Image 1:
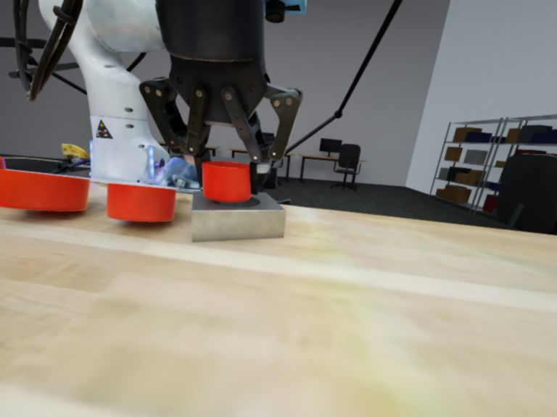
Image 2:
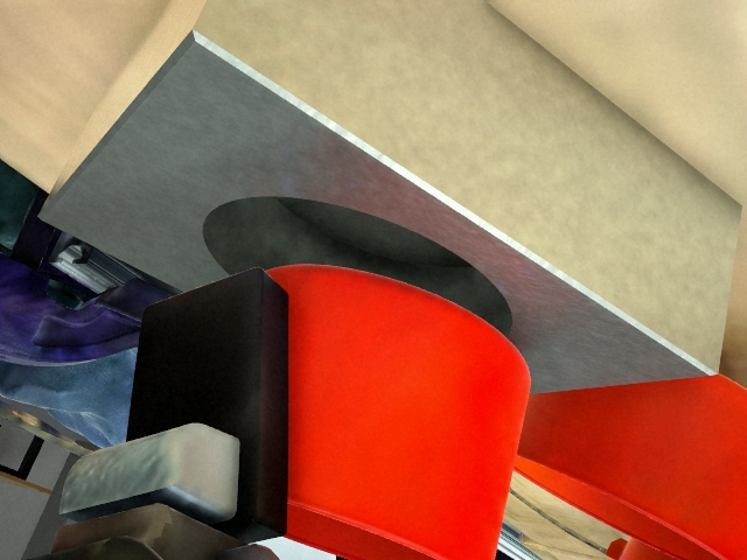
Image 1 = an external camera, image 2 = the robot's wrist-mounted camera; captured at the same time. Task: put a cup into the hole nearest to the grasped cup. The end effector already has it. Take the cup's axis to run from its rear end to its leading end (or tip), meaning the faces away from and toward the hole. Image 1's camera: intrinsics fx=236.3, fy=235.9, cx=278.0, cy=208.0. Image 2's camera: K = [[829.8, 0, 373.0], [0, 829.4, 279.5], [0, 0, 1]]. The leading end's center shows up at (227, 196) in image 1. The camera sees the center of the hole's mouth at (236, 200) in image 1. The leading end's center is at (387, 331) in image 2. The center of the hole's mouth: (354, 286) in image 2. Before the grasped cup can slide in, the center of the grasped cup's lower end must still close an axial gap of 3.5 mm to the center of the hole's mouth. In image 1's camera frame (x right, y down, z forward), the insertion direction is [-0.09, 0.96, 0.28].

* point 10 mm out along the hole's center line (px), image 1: (236, 191)
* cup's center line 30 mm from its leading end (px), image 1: (228, 169)
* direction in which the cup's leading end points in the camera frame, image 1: [-0.10, 0.96, 0.27]
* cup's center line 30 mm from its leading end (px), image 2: (330, 503)
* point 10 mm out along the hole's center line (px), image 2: (335, 340)
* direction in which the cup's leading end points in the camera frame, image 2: [0.30, -0.87, 0.39]
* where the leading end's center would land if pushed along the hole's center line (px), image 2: (393, 313)
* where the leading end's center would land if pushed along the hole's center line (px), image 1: (227, 200)
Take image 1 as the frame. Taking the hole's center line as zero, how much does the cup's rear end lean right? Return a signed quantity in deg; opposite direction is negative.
0
